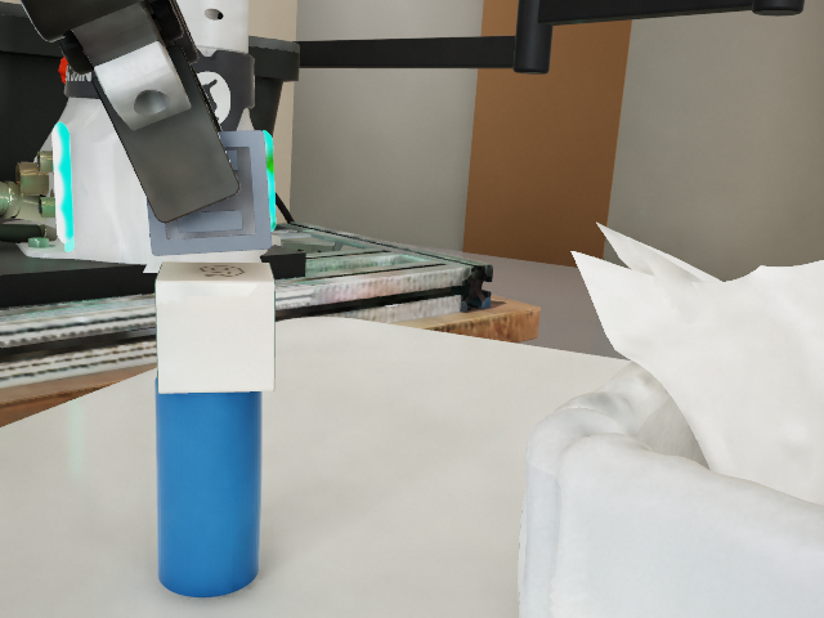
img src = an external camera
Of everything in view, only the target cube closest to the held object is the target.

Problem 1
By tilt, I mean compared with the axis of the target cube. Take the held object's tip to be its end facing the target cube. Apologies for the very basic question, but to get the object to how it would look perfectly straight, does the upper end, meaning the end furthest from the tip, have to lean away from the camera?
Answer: No
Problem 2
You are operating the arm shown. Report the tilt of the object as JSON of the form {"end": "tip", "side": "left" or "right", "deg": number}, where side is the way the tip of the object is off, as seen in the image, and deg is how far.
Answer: {"end": "tip", "side": "right", "deg": 5}
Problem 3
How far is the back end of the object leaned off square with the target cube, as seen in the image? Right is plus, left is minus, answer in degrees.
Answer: -5°
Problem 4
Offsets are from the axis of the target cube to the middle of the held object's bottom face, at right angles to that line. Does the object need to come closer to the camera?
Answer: Yes.
